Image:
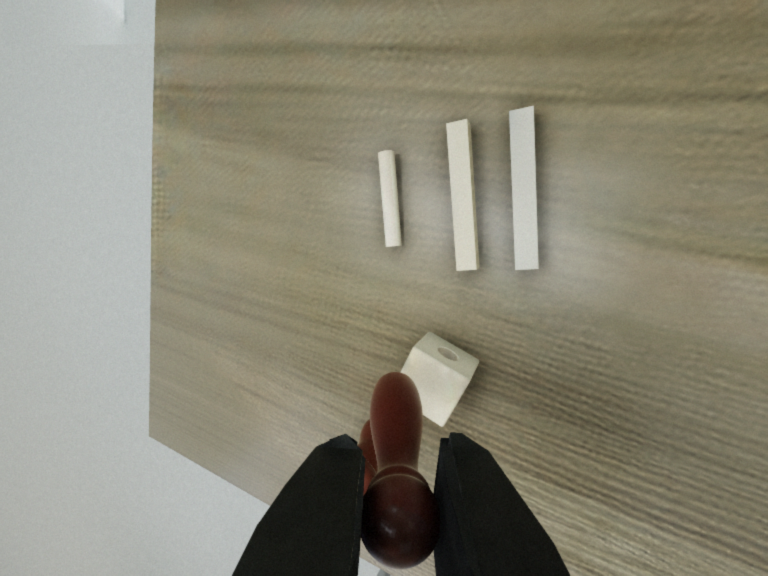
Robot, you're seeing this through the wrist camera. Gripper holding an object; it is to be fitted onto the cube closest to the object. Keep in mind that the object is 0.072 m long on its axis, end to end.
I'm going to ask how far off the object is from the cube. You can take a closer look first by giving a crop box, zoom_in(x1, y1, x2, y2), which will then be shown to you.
zoom_in(260, 220, 550, 510)
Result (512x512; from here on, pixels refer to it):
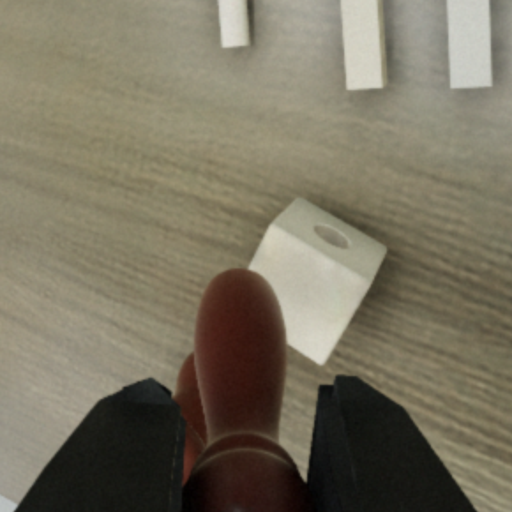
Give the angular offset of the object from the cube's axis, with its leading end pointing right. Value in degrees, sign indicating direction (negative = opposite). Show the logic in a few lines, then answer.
Leading end at (239, 302)
50 mm back along its center line: (243, 451)
If it were straight, that would be at (123, 439)
The difference has a component of 114.3 px right
At about 6.24 px/mm, that's 114.3 / 6.24 = 18.3 mm
Its tail end leans asin(18.3 / 50) = 21° that way, so its leading end points left
So: -21
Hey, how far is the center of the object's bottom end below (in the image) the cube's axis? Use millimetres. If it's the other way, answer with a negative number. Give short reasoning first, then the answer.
Leading end at (239, 302), cube at (296, 296)
Gap along the axis ≈ 26.2 mm
Pushed straight on, it lands at (273, 260)
Its miss has a component of 31.8 px toward the top of the picture
Scale that way ≈ 3.55 px/mm
Offset = 31.8 / 3.55 = 9.0 mm
So: -9.0
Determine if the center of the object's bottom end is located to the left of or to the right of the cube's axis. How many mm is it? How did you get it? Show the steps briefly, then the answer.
Leading end at (239, 302), cube at (296, 296)
Gap along the axis ≈ 26.2 mm
Pushed straight on, it lands at (273, 260)
Its miss has a component of 23.2 px left
Scale that way ≈ 3.67 px/mm
Offset = 23.2 / 3.67 = 6.3 mm
So: left, 6.3 mm
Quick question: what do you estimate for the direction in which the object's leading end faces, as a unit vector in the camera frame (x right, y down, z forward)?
[0.02, -0.14, 0.99]
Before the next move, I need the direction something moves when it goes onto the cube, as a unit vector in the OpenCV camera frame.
[0.38, -0.15, 0.91]
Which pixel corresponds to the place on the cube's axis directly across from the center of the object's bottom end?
(264, 344)
